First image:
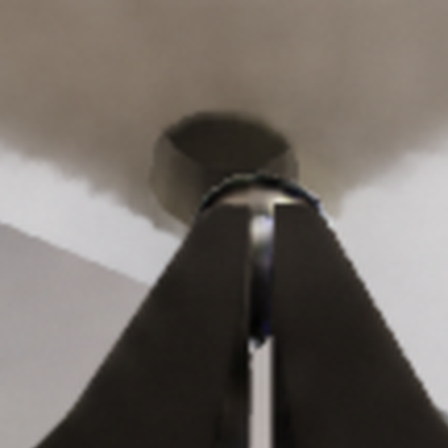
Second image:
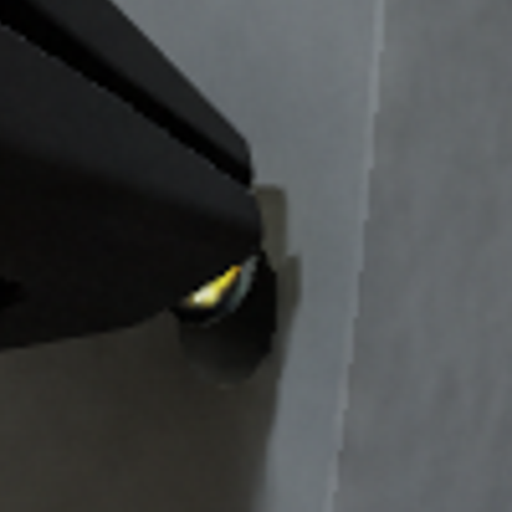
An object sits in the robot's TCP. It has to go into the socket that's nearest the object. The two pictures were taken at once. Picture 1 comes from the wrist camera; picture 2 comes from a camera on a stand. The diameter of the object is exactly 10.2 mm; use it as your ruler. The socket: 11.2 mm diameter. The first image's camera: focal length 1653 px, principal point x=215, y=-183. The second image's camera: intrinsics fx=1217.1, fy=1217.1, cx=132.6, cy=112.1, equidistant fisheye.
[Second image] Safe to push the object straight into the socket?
No. Move the object 3.9 mm toward the bottom of the picture and 1.0 mm away from the viewer. Then guide it straight in.

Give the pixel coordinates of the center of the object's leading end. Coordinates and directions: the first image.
x=263, y=221

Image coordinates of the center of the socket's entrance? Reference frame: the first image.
x=222, y=174

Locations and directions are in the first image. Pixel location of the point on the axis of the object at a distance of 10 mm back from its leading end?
x=255, y=315

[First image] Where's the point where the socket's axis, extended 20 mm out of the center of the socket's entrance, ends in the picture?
x=200, y=375

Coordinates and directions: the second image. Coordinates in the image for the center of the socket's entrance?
x=225, y=310

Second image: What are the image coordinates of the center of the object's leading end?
x=220, y=254

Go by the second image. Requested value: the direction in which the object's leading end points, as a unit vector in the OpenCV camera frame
[0.81, 0.16, 0.56]

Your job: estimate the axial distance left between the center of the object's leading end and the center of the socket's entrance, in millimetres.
1.9

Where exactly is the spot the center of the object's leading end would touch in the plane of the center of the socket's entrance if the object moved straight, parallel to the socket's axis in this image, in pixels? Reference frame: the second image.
x=240, y=256

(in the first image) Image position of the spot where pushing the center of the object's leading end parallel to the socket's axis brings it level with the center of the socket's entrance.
x=264, y=204
